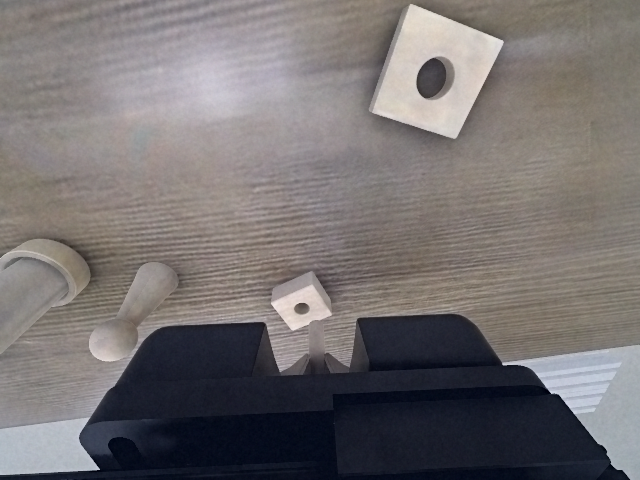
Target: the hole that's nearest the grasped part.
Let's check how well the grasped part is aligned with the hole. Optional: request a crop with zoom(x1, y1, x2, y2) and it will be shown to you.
zoom(260, 280, 370, 390)
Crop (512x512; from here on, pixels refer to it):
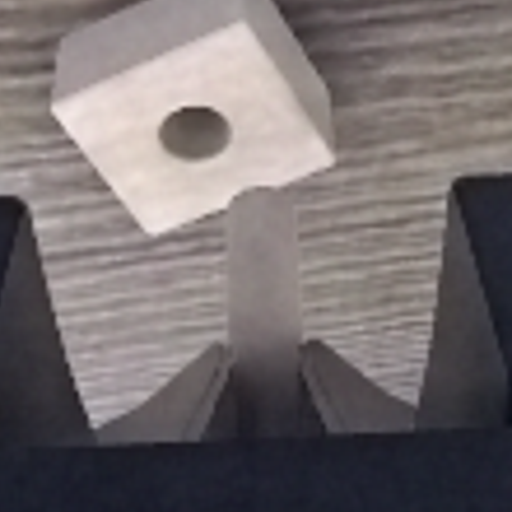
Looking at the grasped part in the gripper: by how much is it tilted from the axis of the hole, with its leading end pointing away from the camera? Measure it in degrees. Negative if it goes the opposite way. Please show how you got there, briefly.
If it were straight, the grasped part would be seen about 46° from end-on
It's seen about 47° from end-on
Its rear end leans 47 - 46 = 1° further from the camera, so its leading end points nearer to the camera
=> -1
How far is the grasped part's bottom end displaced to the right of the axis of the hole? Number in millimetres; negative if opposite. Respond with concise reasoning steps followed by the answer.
Leading end at x=261, y=209, hole at x=195, y=135
Gap along the axis ≈ 16.4 mm
Pushed straight in, it lands at x=256, y=119
Its miss has a component of 61.5 px to the right
Scale that way ≈ 7.3 px/mm
Offset = 61.5 / 7.3 = 8.4 mm
=> 8.4
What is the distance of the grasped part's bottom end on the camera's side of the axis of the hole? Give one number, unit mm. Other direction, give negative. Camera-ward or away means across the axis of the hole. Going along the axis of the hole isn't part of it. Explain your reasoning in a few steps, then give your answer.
Leading end at x=261, y=209, hole at x=195, y=135
Gap along the axis ≈ 16.4 mm
Pushed straight in, it lands at x=256, y=119
Its miss has a component of 14.1 px nearer to the camera
Scale that way ≈ 5.53 px/mm
Offset = 14.1 / 5.53 = 2.5 mm
=> 2.5
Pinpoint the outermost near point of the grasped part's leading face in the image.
x=260, y=183
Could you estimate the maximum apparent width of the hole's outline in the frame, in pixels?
71
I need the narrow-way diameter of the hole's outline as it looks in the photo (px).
53
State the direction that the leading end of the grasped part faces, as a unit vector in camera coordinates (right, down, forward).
[-0.03, -0.51, 0.86]
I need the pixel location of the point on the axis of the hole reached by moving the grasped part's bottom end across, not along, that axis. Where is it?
x=194, y=225
